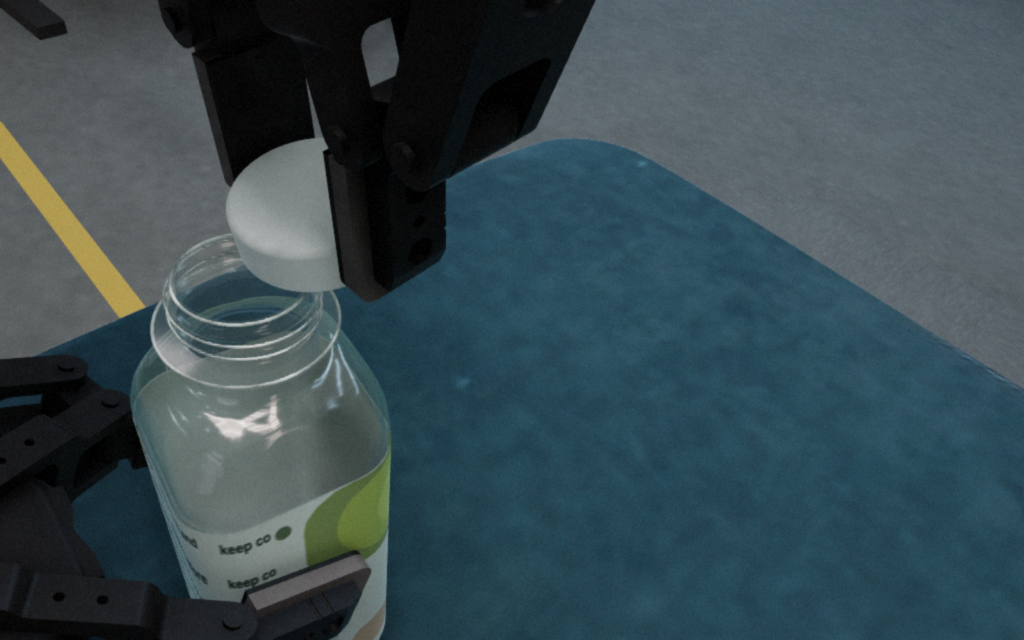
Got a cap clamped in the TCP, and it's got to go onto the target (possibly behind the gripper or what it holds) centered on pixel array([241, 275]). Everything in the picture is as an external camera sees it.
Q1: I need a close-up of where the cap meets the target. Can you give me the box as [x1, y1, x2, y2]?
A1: [30, 0, 550, 520]
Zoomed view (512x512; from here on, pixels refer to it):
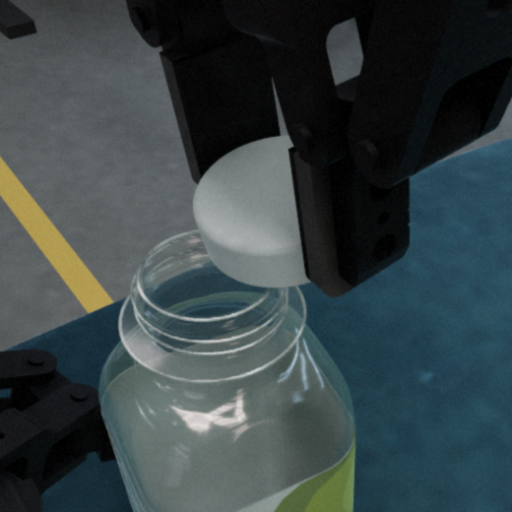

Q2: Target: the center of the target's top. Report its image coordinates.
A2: (208, 271)

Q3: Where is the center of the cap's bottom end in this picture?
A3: (288, 225)

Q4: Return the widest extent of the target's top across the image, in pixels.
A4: 144

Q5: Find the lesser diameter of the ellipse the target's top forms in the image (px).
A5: 91

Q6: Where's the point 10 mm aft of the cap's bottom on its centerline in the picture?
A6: (279, 193)

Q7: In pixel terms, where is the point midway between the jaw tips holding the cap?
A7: (292, 204)

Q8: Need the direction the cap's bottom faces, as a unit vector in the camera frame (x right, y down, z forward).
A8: [0.02, 0.62, 0.79]

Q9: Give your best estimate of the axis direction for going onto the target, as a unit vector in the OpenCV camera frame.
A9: [-0.12, 0.71, 0.70]

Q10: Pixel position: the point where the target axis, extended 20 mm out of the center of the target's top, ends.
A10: (198, 202)

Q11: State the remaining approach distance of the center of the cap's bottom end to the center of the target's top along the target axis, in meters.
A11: 0.009 m

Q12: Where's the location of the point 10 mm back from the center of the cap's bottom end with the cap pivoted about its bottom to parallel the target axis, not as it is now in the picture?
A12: (286, 190)

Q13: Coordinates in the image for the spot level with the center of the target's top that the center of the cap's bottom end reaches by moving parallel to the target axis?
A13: (290, 253)

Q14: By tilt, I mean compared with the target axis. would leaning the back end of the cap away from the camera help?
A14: yes

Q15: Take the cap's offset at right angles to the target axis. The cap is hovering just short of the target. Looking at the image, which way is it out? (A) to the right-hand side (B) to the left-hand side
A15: A

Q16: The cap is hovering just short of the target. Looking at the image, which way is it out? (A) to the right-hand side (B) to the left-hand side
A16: A

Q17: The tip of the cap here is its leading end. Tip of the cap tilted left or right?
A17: Right

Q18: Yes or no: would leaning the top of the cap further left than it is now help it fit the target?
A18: no

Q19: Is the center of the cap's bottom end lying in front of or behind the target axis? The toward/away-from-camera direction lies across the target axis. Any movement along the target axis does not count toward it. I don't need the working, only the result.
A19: Behind

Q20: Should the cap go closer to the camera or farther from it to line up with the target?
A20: Closer
